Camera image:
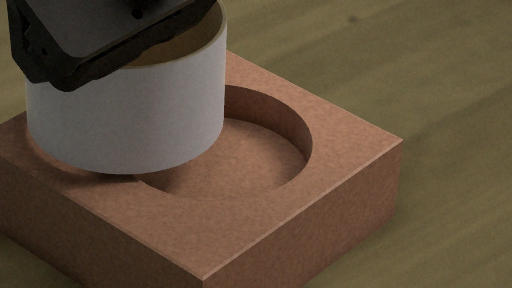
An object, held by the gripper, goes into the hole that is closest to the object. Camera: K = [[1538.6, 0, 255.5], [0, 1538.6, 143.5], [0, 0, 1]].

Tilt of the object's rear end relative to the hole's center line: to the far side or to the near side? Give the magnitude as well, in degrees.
far side, 0.8 degrees
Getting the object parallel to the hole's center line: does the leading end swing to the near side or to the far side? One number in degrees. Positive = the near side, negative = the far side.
-0.8
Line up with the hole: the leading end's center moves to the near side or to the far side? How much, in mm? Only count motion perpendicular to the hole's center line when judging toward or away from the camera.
near side, 10.1 mm
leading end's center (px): [125, 116]
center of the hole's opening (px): [212, 138]
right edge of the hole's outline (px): [312, 140]
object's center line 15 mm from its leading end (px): [125, 85]
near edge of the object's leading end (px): [122, 174]
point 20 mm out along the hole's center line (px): [214, 98]
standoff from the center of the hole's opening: 3.2 mm
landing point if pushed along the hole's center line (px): [125, 123]
